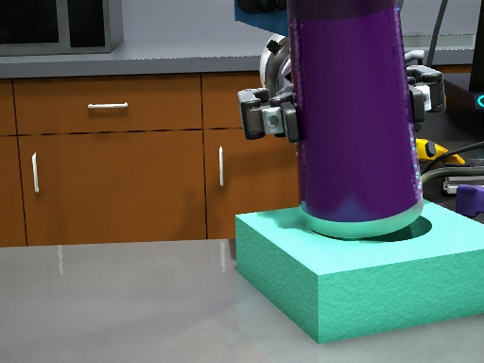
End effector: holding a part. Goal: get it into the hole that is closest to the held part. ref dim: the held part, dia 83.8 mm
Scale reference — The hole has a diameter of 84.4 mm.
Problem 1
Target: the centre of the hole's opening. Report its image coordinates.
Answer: x=368, y=223
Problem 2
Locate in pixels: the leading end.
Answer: x=361, y=210
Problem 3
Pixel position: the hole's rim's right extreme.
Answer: x=432, y=224
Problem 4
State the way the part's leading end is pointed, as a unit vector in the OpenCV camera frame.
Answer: [0.14, 0.91, 0.39]
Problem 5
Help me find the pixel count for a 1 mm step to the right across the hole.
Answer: 1.5
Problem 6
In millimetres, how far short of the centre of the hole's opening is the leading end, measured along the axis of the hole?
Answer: 9 mm
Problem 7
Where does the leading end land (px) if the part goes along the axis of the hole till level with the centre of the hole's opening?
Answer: x=361, y=223
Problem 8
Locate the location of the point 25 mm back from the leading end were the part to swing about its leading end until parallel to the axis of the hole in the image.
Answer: x=361, y=174
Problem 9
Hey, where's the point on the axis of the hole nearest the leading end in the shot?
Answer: x=369, y=211
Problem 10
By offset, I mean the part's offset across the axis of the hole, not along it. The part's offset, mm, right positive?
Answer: -5 mm
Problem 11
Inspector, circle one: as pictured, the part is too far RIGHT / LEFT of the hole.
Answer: Left
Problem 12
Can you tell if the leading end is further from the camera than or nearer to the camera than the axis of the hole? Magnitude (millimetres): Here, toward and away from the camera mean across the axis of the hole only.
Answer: Unclear from this view: somewhere between 6 mm nearer and 4 mm further. I'd look again from closer, or from another side.
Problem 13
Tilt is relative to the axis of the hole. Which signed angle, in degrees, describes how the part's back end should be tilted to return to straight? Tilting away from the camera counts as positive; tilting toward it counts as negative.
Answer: +10°
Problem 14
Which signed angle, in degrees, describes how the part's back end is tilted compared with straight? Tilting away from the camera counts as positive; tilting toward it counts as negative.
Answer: -10°
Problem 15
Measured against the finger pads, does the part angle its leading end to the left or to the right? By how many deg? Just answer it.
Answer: 0 degrees
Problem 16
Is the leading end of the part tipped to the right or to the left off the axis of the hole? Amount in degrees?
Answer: 5 degrees right
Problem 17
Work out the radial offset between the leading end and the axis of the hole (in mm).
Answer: 6
